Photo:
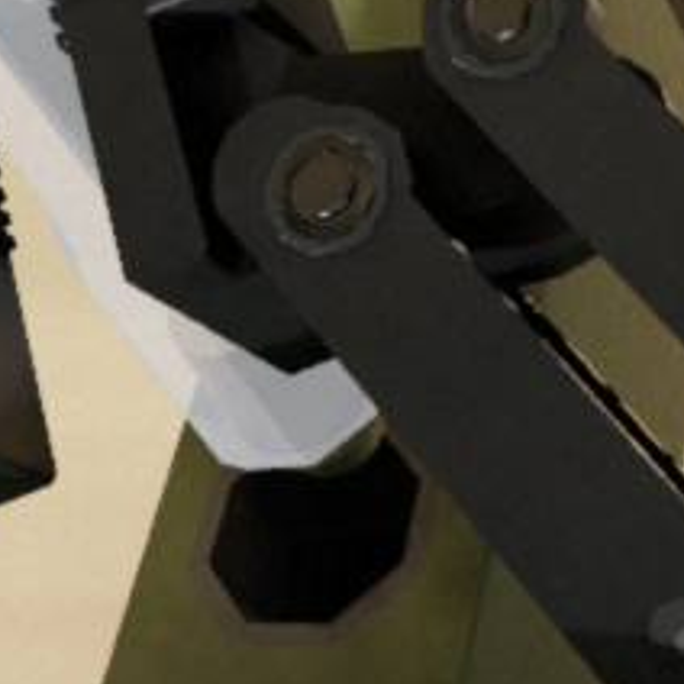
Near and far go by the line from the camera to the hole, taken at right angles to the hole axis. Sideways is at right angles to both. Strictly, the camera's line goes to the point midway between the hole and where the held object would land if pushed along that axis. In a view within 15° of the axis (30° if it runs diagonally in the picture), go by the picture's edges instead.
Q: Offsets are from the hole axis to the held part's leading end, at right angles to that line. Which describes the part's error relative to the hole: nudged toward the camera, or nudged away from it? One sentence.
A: It's nudged toward the camera.
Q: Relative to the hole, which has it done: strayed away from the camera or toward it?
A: toward
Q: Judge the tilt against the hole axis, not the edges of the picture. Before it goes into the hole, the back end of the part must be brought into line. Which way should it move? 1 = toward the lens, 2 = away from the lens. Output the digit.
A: 1
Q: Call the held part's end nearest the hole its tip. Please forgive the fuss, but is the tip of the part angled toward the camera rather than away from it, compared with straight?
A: Yes
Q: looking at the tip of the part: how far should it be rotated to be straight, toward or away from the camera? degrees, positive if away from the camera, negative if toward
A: +6°
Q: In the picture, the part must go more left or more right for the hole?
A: More left
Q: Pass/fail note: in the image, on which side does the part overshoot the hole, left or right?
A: Right
